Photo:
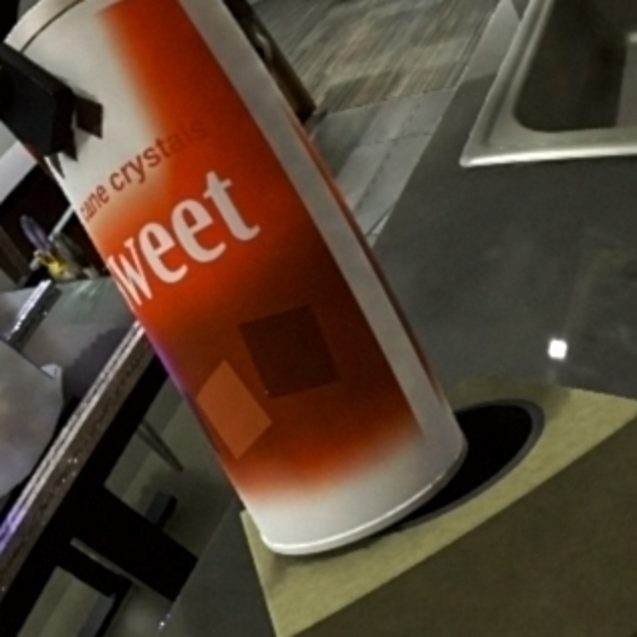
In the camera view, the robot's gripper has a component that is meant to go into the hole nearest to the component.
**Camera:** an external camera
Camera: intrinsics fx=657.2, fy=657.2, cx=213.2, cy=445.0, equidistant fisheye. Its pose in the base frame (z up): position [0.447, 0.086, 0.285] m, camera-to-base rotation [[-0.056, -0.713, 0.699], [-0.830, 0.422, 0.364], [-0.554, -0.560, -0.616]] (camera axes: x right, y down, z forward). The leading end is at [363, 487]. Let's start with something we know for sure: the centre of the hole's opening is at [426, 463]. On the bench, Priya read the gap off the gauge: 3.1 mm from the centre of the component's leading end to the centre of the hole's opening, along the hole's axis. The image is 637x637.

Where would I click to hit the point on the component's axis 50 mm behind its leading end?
[295, 356]

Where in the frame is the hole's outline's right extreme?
[525, 409]

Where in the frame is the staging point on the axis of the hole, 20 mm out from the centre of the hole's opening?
[401, 412]

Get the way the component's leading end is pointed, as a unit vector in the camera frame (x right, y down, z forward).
[0.49, 0.85, 0.19]

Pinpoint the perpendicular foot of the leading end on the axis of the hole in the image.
[422, 455]

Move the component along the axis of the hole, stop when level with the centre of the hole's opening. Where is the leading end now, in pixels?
[367, 495]

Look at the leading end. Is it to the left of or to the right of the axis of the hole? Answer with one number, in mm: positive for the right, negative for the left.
-22.9

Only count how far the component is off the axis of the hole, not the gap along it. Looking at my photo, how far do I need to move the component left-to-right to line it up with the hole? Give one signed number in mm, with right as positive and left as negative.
+22.9 mm

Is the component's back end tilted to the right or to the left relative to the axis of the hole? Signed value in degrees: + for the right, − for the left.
1

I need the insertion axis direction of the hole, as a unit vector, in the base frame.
[-0.51, 0.00, -0.86]

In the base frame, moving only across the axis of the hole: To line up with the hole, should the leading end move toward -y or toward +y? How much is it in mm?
-y, 22.5 mm

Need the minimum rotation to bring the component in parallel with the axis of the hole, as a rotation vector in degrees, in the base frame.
[-1, 1, 1]

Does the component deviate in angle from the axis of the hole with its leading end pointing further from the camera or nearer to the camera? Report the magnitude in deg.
Further, 1°

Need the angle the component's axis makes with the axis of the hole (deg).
1°

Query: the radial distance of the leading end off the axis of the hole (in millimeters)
22.9 mm
